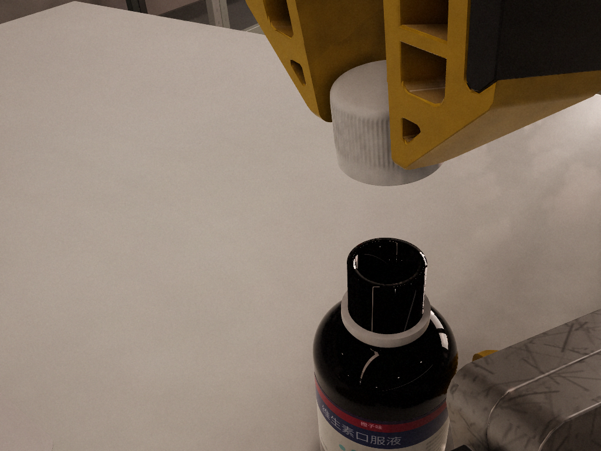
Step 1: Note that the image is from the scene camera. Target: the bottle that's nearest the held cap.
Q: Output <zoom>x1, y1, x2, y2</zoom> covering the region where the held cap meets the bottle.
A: <zoom>210, 40, 510, 340</zoom>
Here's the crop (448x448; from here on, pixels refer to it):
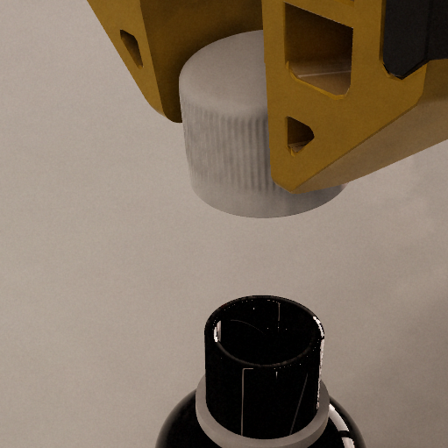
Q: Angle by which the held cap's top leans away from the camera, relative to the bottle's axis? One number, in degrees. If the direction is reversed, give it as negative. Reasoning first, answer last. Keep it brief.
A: If it were straight, the held cap would be seen about 60° from end-on
It's seen about 56° from end-on
Its top leans 60 - 56 = 4° nearer to the camera, so its leading end points further from the camera
=> -4
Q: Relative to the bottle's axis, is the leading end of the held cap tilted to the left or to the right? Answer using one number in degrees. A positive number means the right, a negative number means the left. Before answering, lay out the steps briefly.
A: Leading end at (269, 170)
10 mm back along its center line: (267, 118)
If it were straight, that would be at (271, 115)
The difference has a component of 4.0 px to the left
At about 6.25 px/mm, that's 4.0 / 6.25 = 0.6 mm
Its top leans asin(0.6 / 10) = 3° that way, so its leading end points to the right
=> 3
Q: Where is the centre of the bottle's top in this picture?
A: (263, 331)
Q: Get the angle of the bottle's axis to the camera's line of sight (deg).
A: 50
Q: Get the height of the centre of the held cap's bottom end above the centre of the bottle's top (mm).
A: 36.3
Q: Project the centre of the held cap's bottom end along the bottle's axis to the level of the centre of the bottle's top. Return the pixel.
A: (264, 332)
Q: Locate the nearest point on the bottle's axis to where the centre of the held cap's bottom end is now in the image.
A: (268, 168)
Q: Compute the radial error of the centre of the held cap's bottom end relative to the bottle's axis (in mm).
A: 0.4
